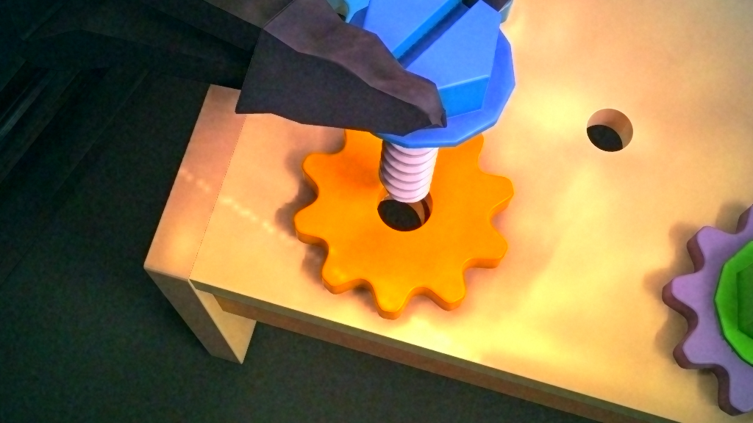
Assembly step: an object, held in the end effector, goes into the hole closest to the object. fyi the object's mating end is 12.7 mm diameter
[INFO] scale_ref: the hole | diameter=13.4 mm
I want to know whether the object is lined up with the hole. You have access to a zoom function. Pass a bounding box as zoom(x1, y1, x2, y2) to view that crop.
zoom(330, 90, 510, 270)
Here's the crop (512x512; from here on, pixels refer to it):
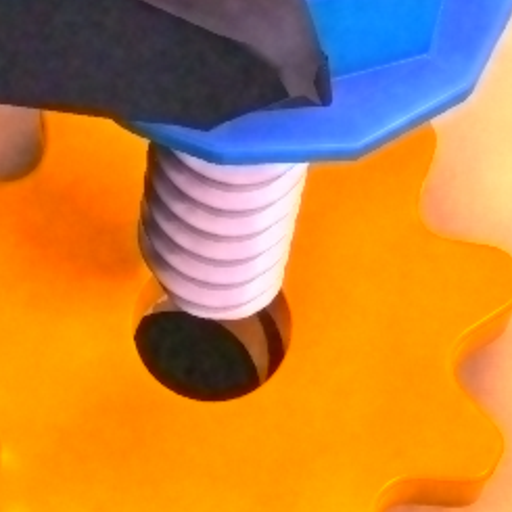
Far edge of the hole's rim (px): (220, 250)
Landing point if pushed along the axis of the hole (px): (208, 324)
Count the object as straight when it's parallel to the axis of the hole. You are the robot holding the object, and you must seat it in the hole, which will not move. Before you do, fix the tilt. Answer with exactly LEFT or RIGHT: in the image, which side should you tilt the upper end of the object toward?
LEFT
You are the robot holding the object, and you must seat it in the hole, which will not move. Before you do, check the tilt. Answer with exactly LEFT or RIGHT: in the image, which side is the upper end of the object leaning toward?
RIGHT
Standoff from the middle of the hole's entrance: 16.1 mm
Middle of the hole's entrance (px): (211, 325)
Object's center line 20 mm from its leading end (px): (238, 142)
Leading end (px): (216, 265)
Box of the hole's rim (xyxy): [132, 250, 289, 400]
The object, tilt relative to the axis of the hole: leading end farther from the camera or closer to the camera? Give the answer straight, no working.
Closer
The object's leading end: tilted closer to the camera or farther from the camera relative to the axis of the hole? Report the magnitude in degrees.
Closer, 9.0°
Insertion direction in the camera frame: [-0.01, 0.29, 0.96]
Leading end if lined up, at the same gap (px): (219, 265)
